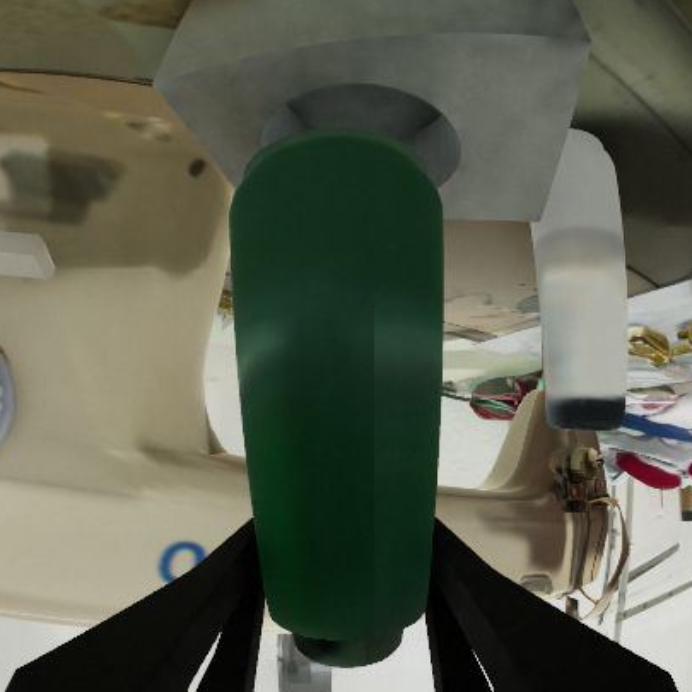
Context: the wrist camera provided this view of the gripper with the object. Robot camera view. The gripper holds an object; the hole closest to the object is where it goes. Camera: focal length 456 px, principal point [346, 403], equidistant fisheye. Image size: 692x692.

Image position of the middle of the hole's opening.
[360, 154]

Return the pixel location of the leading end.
[335, 181]

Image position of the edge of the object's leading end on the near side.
[338, 127]

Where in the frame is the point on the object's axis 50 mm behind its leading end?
[340, 366]

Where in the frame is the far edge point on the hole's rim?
[354, 205]

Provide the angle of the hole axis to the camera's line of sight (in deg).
51°

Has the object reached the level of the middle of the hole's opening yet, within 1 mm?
no

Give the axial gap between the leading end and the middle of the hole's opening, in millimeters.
12.7 mm

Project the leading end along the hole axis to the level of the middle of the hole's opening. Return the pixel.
[338, 146]

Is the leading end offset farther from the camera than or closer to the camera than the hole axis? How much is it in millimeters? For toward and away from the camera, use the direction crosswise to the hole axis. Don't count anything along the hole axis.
closer, 2.6 mm

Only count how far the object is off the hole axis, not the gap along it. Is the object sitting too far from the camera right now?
No

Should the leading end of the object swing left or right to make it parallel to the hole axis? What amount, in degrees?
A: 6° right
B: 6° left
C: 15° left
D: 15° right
A

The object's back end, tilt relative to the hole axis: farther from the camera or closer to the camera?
farther

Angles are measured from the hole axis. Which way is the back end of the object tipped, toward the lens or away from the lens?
Away from the lens
